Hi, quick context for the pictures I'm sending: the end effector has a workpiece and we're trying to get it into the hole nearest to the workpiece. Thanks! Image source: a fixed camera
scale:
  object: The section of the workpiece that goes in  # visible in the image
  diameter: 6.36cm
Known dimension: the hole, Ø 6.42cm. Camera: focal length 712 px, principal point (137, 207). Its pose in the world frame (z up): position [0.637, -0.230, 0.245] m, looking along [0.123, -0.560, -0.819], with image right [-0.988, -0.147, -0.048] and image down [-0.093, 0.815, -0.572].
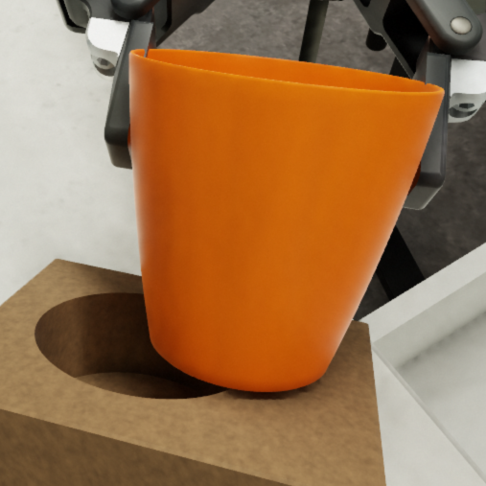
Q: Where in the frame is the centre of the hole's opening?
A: (146, 338)
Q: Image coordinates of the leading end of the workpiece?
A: (237, 346)
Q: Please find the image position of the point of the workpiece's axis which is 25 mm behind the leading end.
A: (250, 265)
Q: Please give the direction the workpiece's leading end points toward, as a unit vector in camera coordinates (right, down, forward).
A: [-0.10, 0.96, 0.28]
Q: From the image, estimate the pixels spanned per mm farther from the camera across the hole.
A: 1.6
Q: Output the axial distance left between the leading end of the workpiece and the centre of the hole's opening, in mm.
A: 2.0
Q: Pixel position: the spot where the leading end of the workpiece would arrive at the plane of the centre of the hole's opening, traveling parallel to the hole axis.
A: (236, 352)
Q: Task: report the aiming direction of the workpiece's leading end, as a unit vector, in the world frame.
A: [0.05, 0.64, -0.77]
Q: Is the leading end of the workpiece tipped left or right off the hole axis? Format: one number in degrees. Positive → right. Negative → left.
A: 1
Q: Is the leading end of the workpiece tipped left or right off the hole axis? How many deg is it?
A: 1 degree right
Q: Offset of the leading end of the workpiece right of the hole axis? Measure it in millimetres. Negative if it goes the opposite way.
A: 26.2
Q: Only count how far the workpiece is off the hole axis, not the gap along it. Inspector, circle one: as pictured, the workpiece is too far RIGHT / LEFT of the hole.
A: Right
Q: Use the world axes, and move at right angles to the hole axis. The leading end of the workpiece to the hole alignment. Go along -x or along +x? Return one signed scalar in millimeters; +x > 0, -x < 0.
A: 26.1
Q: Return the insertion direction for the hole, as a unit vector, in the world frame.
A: [0.06, 0.64, -0.77]
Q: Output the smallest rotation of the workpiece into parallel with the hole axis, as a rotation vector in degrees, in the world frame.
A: [0, 0, 0]
